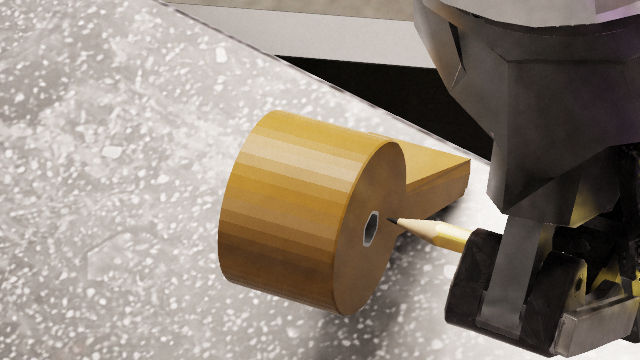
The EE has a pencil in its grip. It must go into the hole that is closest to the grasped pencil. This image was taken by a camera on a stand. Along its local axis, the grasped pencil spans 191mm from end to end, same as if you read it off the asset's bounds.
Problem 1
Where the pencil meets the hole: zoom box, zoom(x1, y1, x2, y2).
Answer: zoom(330, 140, 460, 270)
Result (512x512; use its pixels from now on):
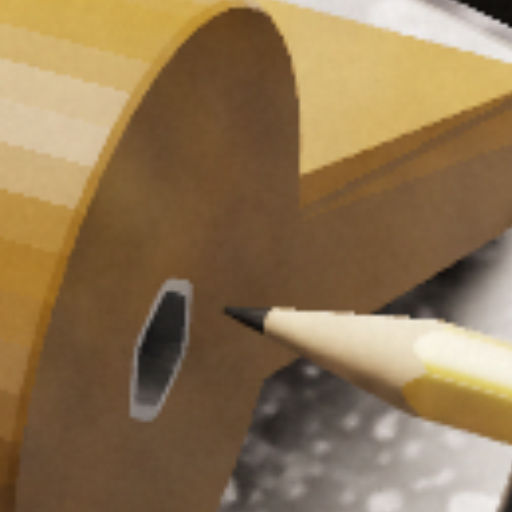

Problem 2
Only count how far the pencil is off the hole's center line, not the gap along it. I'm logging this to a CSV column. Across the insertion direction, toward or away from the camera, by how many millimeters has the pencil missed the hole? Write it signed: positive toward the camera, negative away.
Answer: -6

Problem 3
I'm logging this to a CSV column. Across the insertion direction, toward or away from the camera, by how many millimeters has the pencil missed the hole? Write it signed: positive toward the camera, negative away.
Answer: -6

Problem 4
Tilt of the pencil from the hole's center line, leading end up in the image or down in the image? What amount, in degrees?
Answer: Up, 1°

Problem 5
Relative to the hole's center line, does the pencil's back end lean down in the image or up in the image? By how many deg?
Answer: Down, 1°

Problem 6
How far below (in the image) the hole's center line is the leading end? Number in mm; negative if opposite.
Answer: -4

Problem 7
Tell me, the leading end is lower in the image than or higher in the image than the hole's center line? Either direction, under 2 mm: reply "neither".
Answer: Higher

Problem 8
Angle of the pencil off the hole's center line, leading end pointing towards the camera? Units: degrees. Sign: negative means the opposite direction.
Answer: -1

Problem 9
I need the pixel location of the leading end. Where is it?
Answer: (223,309)

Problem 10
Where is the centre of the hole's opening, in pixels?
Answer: (160,349)

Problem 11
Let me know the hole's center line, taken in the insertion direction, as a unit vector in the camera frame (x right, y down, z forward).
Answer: [-0.91, -0.25, 0.34]

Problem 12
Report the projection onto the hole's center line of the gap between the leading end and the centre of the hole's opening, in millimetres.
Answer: 2 mm

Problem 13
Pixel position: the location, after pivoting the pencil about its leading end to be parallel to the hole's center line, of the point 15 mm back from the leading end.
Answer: (421,364)

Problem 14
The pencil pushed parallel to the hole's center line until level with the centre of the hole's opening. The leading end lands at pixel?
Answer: (200,302)
